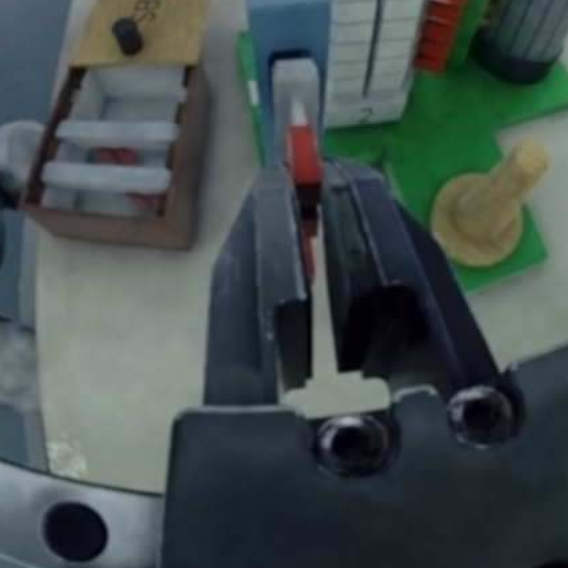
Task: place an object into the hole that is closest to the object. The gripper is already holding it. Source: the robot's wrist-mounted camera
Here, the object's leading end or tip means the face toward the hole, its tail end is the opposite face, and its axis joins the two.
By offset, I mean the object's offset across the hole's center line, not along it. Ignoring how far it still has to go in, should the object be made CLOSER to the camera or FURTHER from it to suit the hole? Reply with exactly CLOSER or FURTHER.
FURTHER

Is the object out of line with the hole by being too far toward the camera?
Yes

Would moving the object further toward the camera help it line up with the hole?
No

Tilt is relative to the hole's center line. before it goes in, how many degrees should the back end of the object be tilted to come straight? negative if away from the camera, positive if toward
-14.1°

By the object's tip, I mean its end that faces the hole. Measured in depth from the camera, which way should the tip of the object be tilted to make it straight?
Toward the camera
